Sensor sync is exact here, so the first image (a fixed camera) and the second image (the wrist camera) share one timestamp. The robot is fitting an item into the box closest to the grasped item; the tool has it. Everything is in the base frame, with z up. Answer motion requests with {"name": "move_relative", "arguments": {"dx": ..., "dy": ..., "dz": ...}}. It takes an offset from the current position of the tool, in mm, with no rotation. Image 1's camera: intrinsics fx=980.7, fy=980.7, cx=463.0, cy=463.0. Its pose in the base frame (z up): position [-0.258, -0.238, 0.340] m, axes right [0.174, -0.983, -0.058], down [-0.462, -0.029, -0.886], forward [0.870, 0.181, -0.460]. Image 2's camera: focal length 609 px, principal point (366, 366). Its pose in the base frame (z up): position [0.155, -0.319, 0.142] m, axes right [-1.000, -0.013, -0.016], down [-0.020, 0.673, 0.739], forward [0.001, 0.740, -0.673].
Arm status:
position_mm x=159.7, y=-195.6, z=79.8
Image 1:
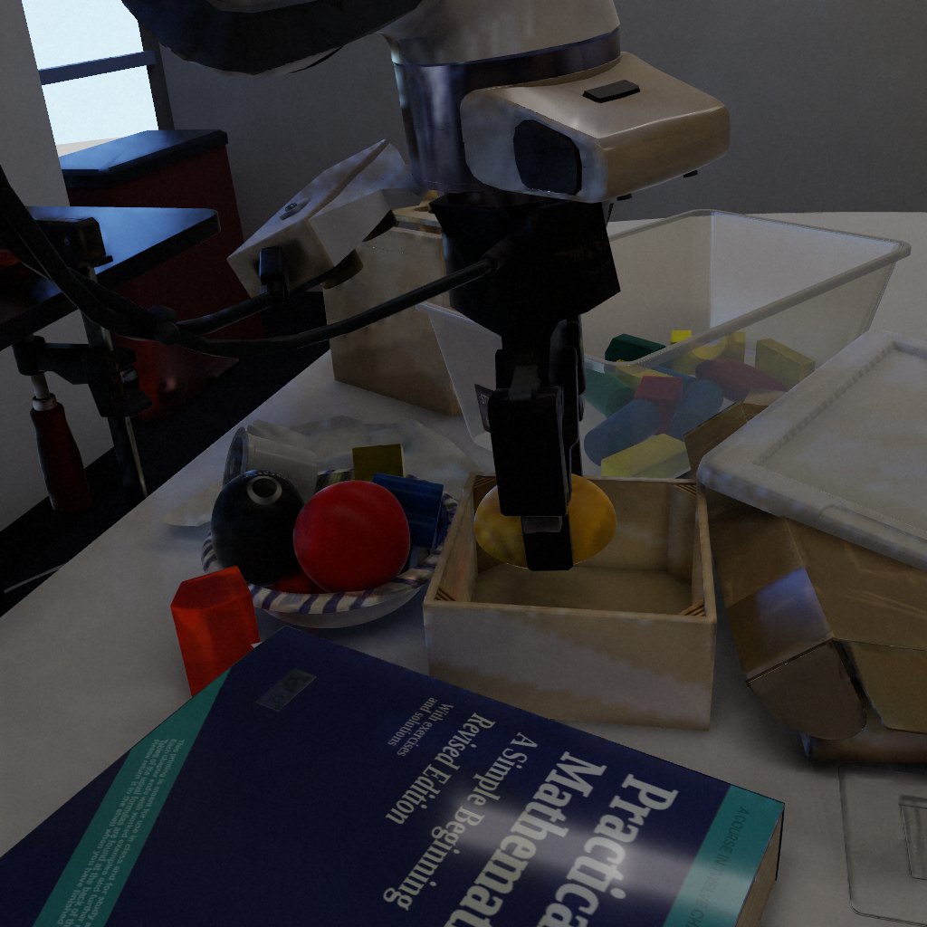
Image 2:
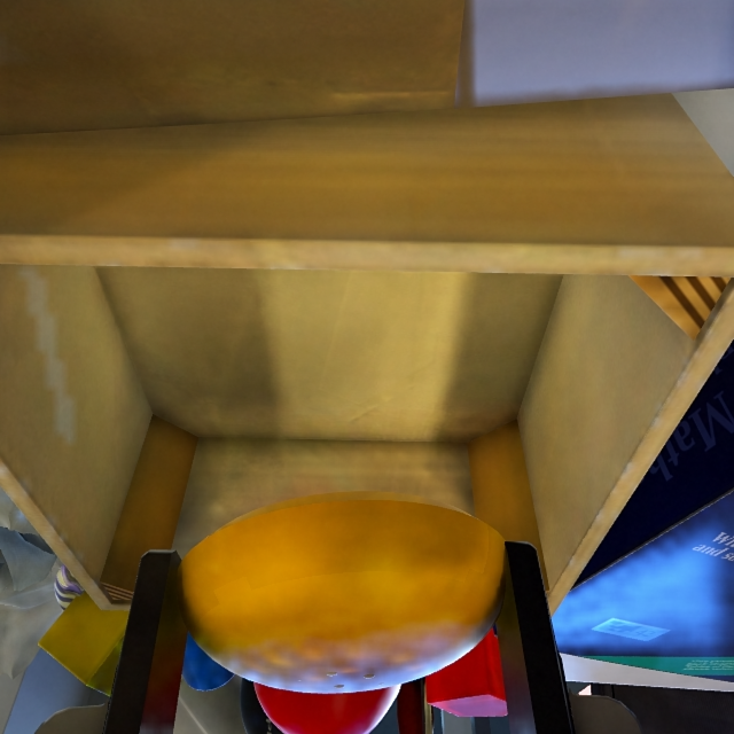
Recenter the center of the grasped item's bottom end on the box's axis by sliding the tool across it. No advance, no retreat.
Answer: {"name": "move_relative", "arguments": {"dx": 6.4, "dy": -14.8, "dz": 0.0}}
